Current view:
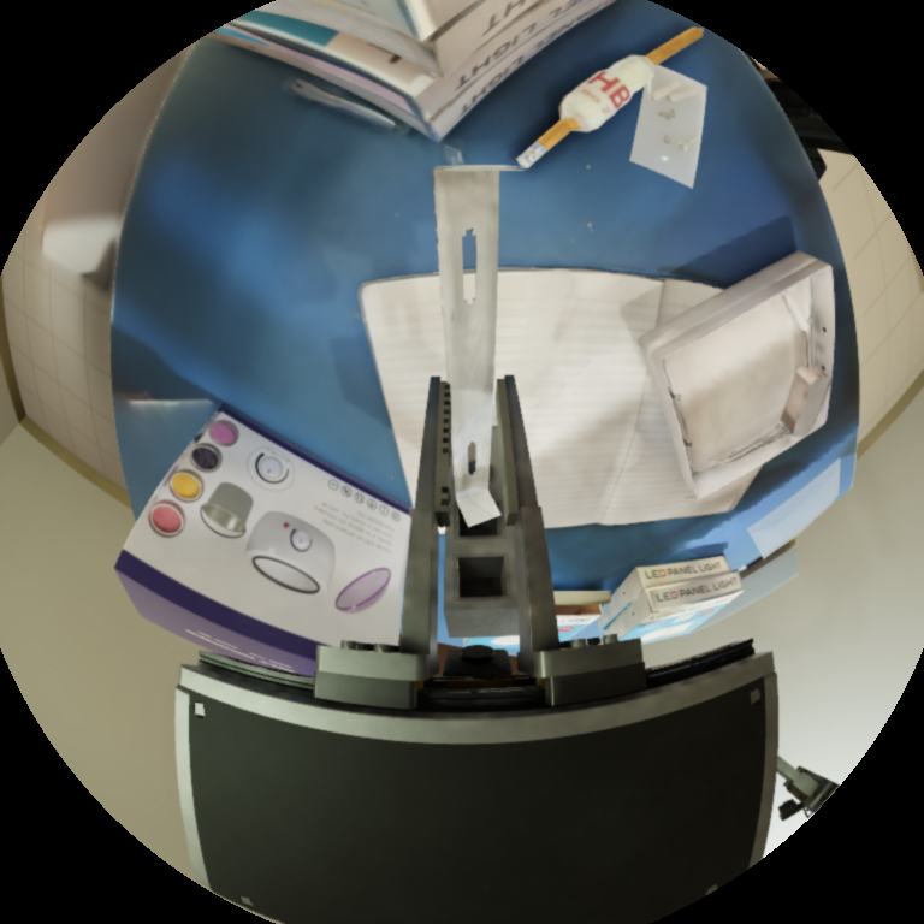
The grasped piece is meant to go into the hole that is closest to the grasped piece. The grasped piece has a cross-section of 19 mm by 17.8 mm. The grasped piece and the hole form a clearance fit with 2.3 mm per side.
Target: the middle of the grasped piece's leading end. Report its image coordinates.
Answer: [478, 507]
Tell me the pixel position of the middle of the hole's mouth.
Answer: [479, 519]
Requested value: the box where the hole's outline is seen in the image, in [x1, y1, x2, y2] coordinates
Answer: [457, 502, 501, 536]
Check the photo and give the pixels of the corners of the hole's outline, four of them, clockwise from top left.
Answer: [457, 504], [498, 502], [501, 535], [457, 536]
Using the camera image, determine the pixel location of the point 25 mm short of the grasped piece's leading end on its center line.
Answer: [478, 481]
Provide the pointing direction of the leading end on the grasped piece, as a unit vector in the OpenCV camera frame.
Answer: [0.03, 0.62, 0.78]
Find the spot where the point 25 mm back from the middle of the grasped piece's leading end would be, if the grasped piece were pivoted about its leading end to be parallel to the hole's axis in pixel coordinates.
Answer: [478, 476]
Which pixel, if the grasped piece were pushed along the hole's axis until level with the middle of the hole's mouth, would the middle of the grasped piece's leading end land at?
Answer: [478, 515]
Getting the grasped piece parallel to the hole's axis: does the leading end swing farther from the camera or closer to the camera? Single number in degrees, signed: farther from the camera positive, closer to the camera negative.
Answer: -8
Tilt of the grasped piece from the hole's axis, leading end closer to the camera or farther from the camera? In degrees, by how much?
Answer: 8° farther
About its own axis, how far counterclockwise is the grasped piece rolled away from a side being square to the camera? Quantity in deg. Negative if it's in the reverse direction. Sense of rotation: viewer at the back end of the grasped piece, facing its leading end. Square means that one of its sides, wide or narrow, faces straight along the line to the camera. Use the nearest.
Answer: 24
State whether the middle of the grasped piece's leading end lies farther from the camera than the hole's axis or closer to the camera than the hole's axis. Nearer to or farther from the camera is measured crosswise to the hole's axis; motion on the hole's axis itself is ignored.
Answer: Farther
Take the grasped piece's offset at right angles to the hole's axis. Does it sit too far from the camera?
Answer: Yes.
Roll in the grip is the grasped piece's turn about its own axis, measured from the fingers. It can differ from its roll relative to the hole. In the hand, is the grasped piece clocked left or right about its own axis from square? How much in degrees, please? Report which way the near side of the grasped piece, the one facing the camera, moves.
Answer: 22° right
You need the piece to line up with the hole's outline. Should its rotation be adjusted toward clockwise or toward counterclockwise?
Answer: It should be adjusted toward clockwise.
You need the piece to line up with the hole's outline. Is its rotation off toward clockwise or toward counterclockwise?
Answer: It's off toward counterclockwise.
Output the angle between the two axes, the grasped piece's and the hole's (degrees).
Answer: 8
